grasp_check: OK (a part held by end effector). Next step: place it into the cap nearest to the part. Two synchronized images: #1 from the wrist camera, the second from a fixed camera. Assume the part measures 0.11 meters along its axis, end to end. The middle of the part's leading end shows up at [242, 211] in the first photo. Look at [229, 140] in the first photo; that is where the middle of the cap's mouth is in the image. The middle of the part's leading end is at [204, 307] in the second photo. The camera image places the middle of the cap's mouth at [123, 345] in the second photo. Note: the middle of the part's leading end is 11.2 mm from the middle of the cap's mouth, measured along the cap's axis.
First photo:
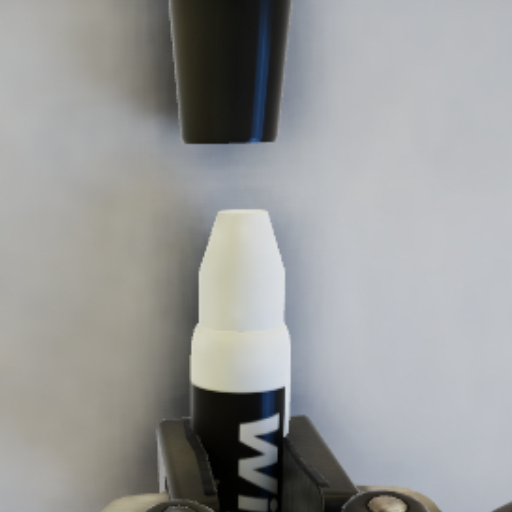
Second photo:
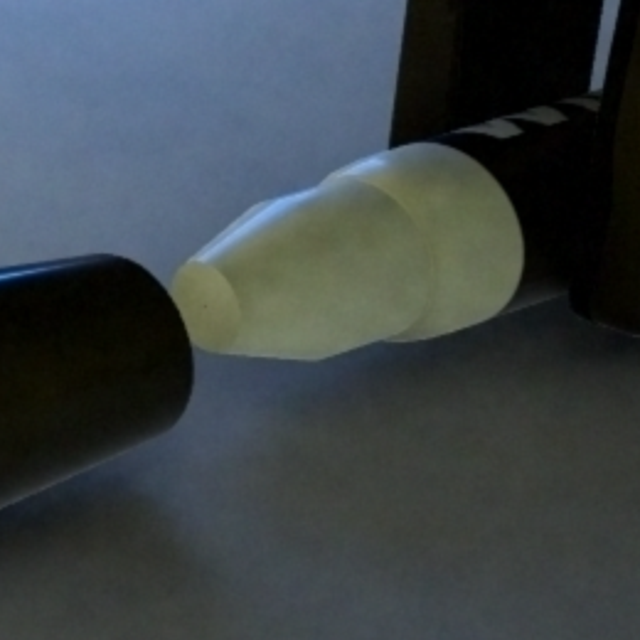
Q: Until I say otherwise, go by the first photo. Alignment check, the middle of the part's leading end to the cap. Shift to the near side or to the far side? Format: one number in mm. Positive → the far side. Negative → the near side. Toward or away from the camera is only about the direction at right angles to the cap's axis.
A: -0.5
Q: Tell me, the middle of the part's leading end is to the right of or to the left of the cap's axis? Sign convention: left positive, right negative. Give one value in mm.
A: -2.3
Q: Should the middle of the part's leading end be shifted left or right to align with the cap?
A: Left
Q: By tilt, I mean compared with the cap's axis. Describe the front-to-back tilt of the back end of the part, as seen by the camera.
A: Leaning toward the camera
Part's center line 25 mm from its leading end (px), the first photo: [240, 359]
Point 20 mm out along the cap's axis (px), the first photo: [228, 265]
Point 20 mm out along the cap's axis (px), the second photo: [301, 293]
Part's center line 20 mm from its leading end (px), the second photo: [372, 254]
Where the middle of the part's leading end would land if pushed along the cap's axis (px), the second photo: [103, 335]
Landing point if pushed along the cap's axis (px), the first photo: [243, 139]
